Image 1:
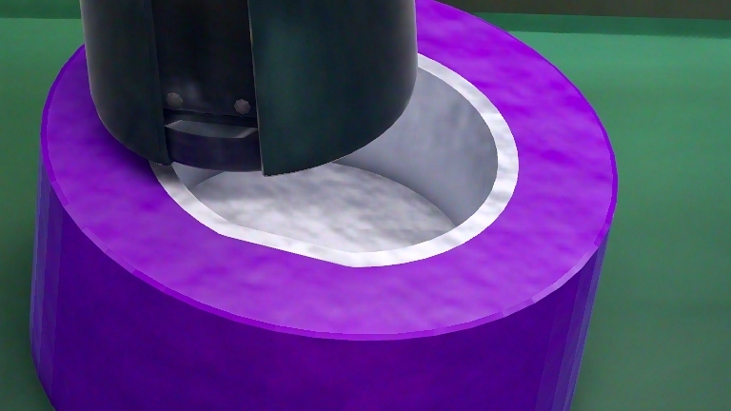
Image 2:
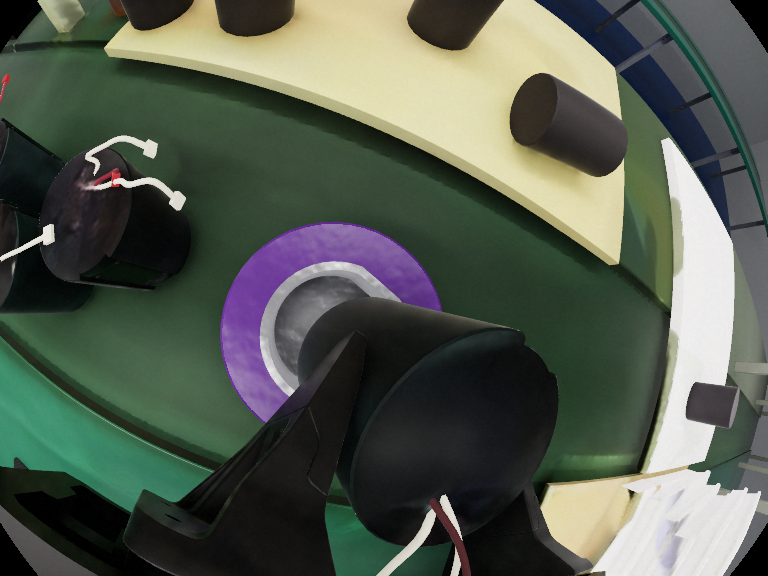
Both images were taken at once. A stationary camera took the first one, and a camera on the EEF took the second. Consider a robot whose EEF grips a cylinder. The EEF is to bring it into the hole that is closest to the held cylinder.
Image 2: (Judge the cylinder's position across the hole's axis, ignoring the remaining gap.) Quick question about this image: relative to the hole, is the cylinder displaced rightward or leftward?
It's displaced rightward.
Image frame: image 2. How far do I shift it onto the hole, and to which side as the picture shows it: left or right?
14.7 mm to the left
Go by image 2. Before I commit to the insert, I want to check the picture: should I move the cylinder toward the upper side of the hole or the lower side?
Move it toward the upper side in the picture.
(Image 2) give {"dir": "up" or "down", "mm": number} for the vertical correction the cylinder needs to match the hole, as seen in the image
{"dir": "up", "mm": 14.0}
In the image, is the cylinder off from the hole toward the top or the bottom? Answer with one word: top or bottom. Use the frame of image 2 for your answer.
bottom
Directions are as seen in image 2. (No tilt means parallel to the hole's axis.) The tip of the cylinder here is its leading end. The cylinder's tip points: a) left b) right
a
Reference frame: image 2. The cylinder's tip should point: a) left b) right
b
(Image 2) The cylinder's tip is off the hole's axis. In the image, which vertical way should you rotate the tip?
Down
